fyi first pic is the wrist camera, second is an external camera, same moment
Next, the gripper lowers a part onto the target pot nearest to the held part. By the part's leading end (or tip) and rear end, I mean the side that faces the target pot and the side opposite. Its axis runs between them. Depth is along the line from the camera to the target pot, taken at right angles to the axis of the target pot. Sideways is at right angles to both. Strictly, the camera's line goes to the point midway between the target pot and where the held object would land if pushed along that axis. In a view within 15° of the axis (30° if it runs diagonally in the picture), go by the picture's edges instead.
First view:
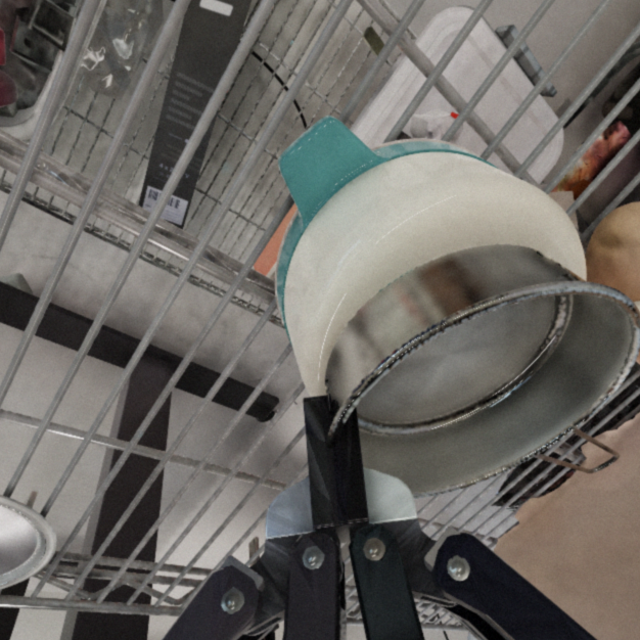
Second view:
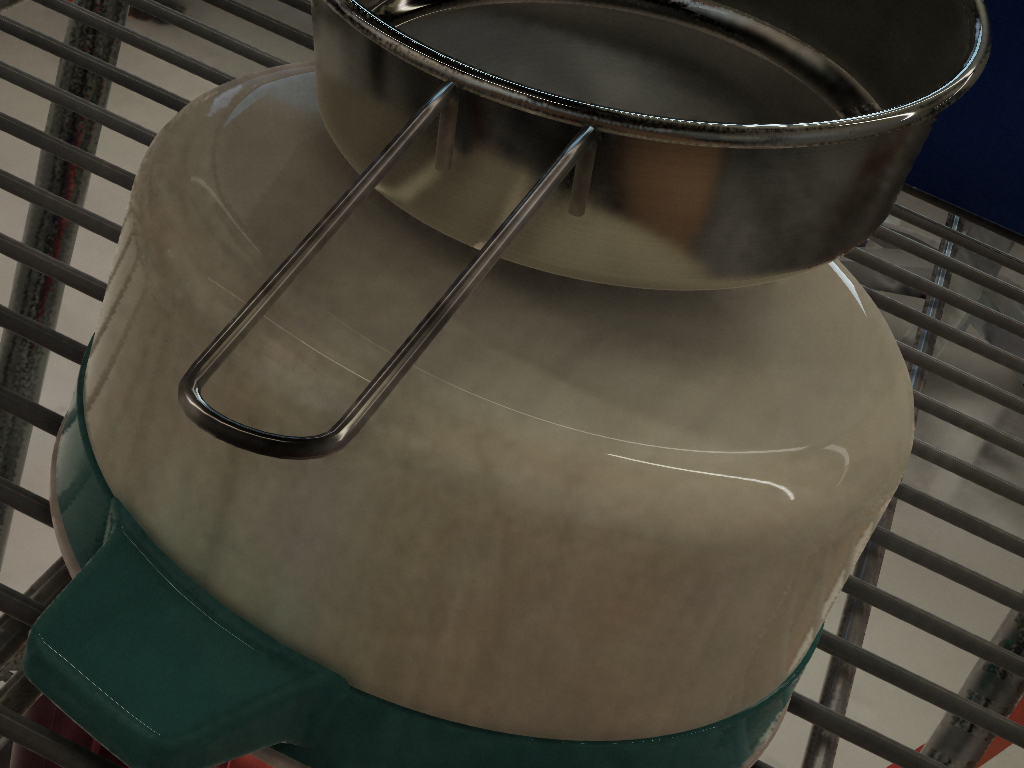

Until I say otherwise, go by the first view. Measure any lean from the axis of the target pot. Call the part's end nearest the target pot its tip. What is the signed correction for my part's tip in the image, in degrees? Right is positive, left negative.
-6°
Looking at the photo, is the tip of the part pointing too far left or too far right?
It's pointing too far right.
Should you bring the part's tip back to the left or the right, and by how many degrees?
The left, 6°
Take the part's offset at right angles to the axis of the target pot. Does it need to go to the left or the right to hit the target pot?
right
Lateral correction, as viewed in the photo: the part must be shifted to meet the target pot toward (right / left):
Right
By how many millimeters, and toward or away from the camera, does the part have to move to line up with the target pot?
13.2 mm away from the camera.
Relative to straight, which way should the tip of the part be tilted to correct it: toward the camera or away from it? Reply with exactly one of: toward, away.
away
